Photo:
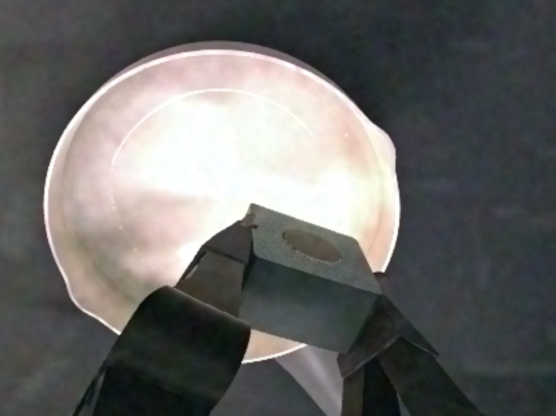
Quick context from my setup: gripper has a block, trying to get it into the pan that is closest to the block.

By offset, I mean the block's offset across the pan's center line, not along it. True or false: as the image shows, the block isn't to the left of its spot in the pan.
True
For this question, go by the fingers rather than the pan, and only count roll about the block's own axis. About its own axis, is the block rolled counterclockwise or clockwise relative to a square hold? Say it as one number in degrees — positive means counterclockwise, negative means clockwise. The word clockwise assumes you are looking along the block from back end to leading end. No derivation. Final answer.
9.4
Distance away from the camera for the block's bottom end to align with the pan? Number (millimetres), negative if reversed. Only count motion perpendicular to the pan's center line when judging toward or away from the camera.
-8.2
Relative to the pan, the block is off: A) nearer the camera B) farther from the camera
B
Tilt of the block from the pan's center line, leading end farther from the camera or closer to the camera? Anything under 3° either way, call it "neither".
farther
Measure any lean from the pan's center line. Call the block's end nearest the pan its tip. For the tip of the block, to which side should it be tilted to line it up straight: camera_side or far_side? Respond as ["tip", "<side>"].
["tip", "camera_side"]
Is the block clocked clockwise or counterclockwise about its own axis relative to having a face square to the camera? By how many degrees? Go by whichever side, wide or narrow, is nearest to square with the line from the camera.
33.4° clockwise
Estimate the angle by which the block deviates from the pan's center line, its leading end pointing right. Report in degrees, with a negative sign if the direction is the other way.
0.2
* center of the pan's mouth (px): (218, 226)
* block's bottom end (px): (292, 249)
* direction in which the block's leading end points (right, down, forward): [-0.19, -0.27, 0.94]
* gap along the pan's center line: 4.2 mm
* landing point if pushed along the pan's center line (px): (290, 242)
